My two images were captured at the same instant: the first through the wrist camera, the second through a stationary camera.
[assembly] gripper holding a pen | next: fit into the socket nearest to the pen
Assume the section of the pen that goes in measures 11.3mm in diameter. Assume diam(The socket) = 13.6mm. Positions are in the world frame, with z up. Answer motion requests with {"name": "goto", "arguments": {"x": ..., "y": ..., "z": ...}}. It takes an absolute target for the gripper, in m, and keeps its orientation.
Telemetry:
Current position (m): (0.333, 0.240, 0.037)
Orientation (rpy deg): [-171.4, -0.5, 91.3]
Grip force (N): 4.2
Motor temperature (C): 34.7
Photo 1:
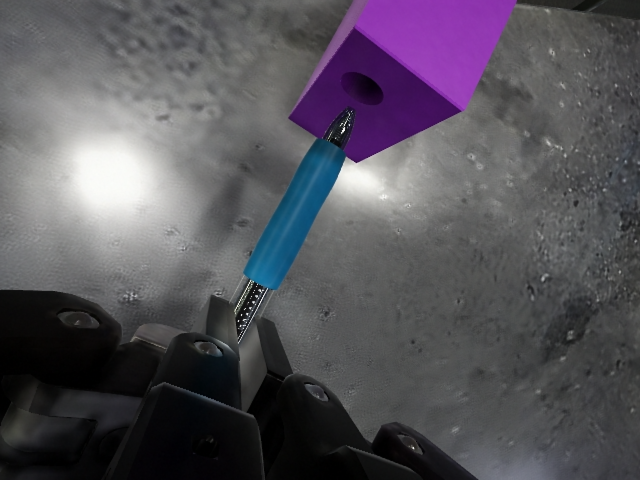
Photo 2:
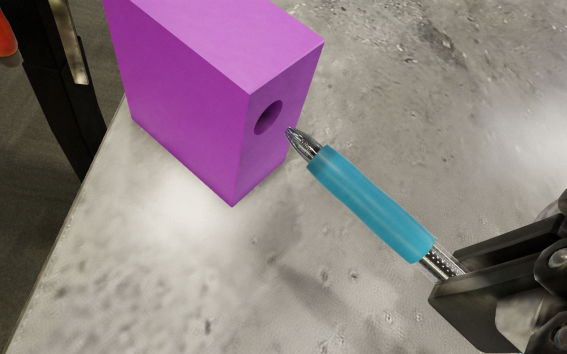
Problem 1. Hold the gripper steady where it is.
{"name": "goto", "arguments": {"x": 0.333, "y": 0.240, "z": 0.037}}
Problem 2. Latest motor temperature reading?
34.7 C
